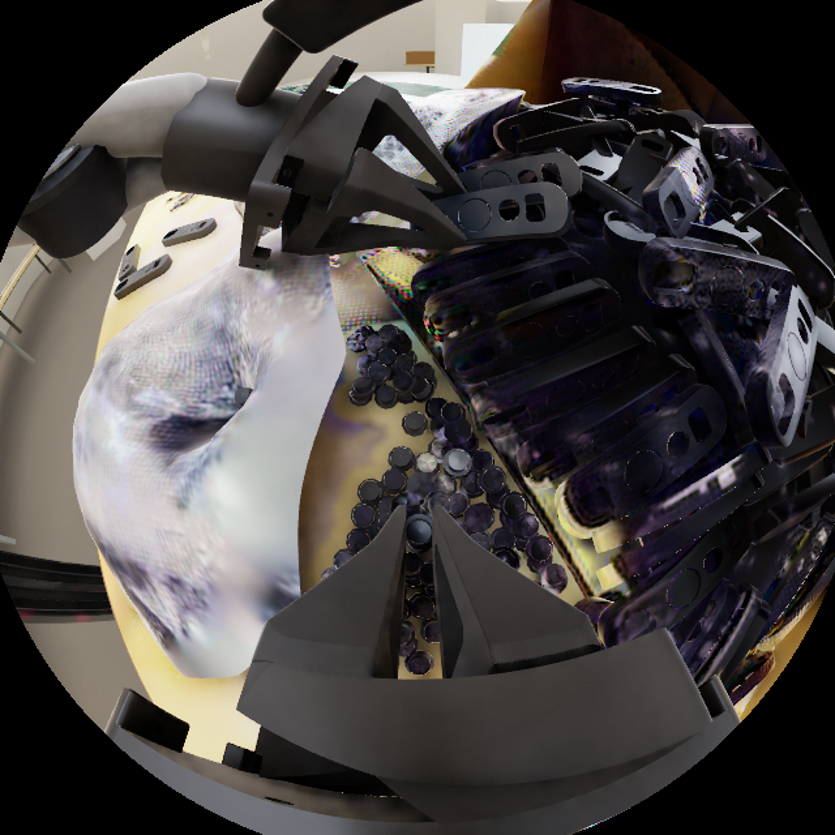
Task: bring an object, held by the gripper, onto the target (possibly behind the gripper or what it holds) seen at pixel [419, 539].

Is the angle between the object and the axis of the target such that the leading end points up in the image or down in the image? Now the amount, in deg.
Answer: 16° up

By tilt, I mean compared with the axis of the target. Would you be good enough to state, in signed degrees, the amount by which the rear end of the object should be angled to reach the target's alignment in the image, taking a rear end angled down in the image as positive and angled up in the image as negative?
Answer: -16°

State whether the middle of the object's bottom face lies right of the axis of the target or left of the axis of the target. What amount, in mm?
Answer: 0.1 mm right

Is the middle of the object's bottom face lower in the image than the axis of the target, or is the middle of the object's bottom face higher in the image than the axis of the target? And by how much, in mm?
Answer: 4.2 mm higher

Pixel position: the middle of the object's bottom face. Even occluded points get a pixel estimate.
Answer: [419, 529]

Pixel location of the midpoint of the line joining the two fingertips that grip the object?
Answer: [419, 517]

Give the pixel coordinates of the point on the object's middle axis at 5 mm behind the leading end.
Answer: [419, 532]

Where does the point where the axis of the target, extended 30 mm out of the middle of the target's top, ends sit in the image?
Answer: [418, 539]

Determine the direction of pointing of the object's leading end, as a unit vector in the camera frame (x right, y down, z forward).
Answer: [-0.03, 0.13, 0.99]

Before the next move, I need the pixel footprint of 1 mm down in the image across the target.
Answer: 2.3

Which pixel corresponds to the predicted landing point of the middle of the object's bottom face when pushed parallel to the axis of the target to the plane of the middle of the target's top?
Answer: [419, 530]

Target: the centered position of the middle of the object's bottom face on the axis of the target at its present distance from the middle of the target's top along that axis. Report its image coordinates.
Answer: [418, 539]
